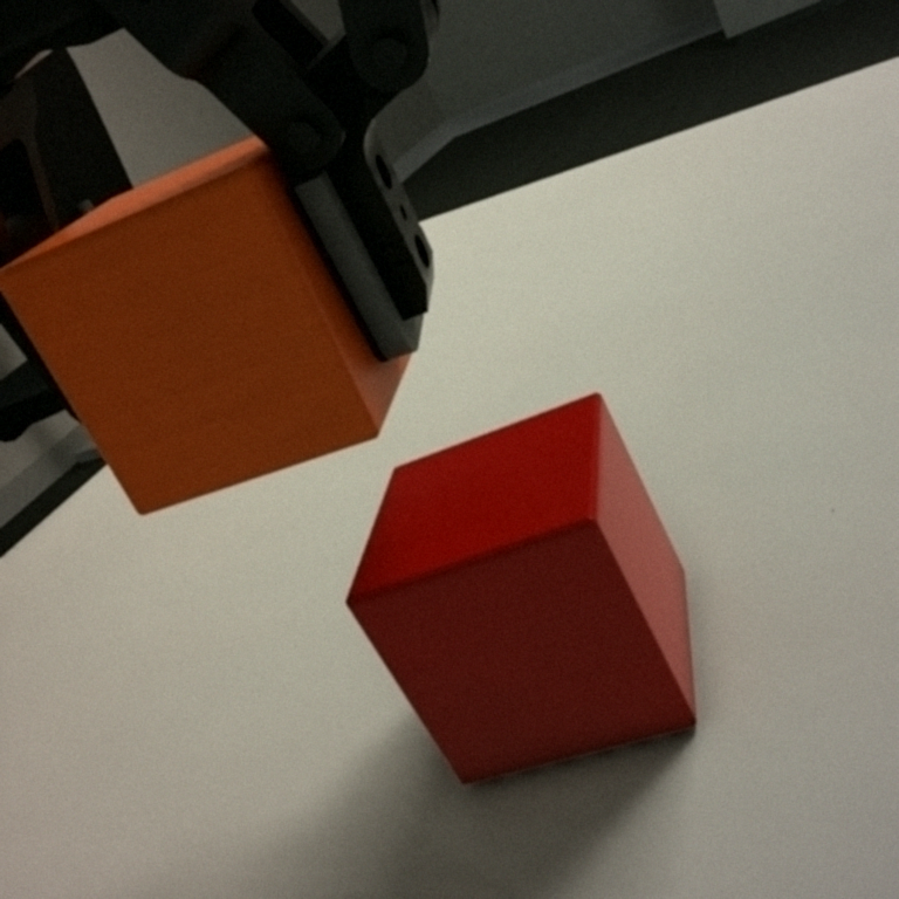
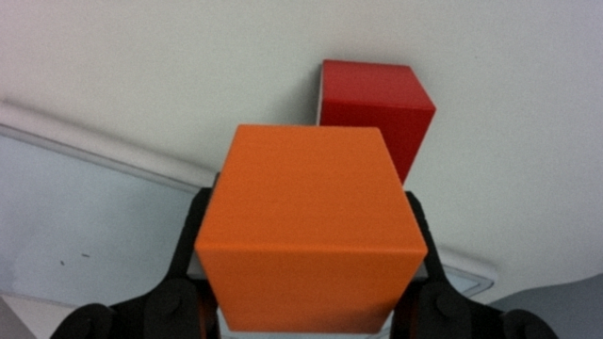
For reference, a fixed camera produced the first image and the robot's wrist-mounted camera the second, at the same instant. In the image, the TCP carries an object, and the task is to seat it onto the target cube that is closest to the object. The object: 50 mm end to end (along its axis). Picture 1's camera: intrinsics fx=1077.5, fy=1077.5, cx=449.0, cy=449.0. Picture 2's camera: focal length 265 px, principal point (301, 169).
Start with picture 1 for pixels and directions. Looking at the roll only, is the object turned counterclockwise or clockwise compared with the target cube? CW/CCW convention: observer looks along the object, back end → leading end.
Counterclockwise
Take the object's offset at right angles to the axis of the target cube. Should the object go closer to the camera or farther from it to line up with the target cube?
Closer
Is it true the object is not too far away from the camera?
No
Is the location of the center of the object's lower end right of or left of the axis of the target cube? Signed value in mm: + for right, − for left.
-25
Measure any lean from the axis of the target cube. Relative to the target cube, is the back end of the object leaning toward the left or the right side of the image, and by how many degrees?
Toward the right side, 4 degrees
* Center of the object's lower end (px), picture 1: (290, 420)
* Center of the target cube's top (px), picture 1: (478, 488)
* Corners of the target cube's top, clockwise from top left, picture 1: (392, 466), (600, 388), (594, 518), (341, 601)
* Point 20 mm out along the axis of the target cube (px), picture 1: (433, 404)
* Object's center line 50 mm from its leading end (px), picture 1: (167, 185)
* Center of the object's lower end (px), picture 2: (306, 176)
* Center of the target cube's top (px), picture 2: (367, 149)
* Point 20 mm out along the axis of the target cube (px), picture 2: (373, 177)
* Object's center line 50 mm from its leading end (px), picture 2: (307, 301)
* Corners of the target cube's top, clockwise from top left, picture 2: (322, 99), (438, 108), (402, 188), (313, 181)
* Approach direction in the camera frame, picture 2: [0.07, -0.67, 0.74]
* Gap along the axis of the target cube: 27 mm
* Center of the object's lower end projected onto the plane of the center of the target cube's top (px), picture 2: (309, 139)
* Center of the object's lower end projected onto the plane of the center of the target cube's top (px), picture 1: (354, 525)
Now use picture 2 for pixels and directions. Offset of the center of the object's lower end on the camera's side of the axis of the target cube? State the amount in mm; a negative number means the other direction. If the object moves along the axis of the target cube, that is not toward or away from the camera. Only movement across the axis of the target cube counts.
9
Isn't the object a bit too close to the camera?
Yes
